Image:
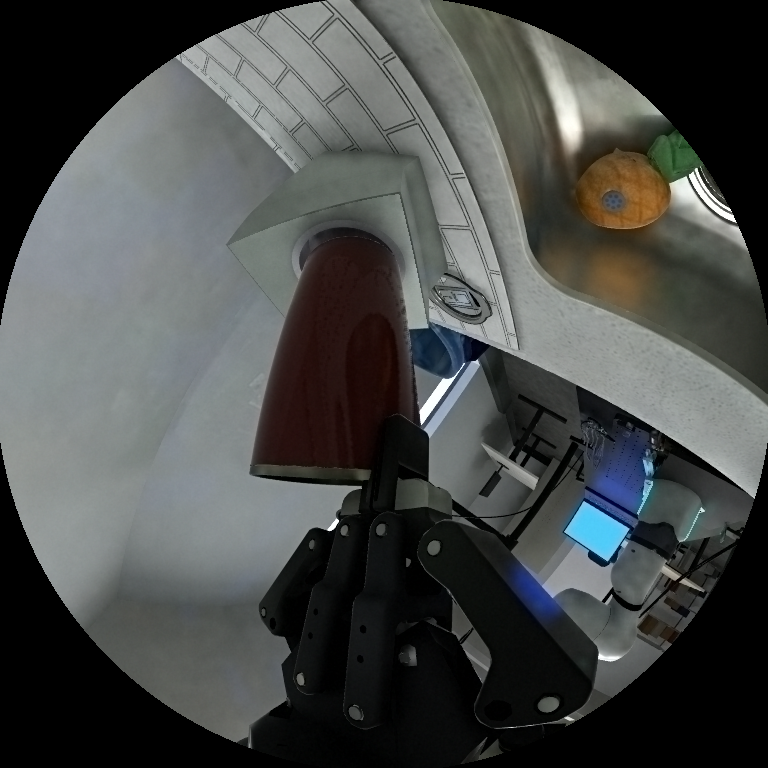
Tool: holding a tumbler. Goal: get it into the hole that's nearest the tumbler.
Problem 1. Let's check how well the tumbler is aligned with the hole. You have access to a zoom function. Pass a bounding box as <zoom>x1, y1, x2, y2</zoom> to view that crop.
<zoom>120, 200, 520, 600</zoom>
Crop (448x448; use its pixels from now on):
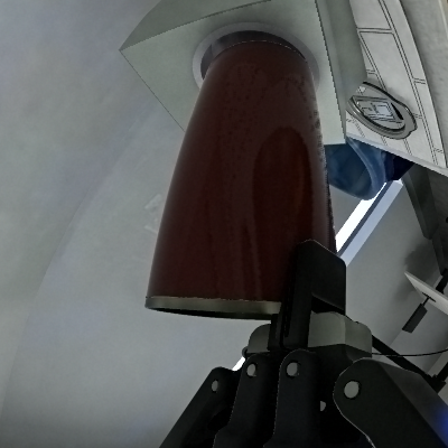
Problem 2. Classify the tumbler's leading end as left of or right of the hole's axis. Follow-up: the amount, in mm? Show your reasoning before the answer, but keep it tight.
Leading end at (259, 81), hole at (254, 76)
Gap along the axis ≈ 3.0 mm
Pushed straight in, it lands at (260, 78)
Its miss has a component of 6.1 px right
Scale that way ≈ 1.52 px/mm
Offset = 6.1 / 1.52 = 4.0 mm
Final answer: right, 4.0 mm
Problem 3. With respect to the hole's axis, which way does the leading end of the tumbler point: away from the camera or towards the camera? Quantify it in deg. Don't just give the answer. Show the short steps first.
If it were straight, the tumbler would be seen about 42° from end-on
It's seen about 43° from end-on
Its rear end leans 43 - 42 = 1° away from the camera, so its leading end points towards the camera
Final answer: towards, 1°
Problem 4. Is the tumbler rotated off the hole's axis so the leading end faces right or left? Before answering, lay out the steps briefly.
Leading end at (259, 81)
50 mm back along its center line: (253, 143)
If it were straight, that would be at (245, 141)
The difference has a component of 8.2 px right
At about 1.8 px/mm, that's 8.2 / 1.8 = 4.6 mm
Its rear end leans asin(4.6 / 50) = 5° that way, so its leading end points left
Final answer: left
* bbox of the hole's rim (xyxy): [200, 30, 310, 113]
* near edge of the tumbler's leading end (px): (271, 40)
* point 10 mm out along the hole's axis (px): (251, 86)
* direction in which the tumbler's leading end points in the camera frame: [0.00, -0.92, 0.40]
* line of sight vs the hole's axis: 42°
